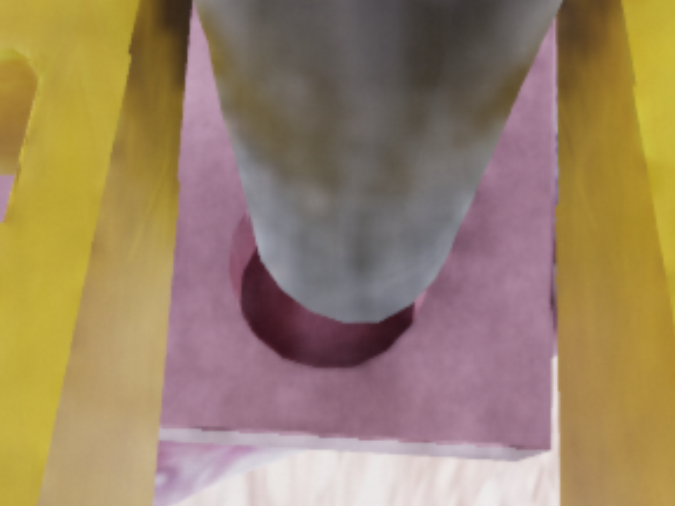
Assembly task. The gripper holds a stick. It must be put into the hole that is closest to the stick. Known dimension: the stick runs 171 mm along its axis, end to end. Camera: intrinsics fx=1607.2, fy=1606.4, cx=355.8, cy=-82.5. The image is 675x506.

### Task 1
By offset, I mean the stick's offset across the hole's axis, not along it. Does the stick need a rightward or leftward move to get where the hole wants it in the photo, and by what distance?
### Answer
Leftward, 2.6 mm
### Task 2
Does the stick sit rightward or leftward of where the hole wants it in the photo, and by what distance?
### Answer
Rightward, 2.6 mm
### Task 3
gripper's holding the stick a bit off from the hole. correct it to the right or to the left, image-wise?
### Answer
to the left
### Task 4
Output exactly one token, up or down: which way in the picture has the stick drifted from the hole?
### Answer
up
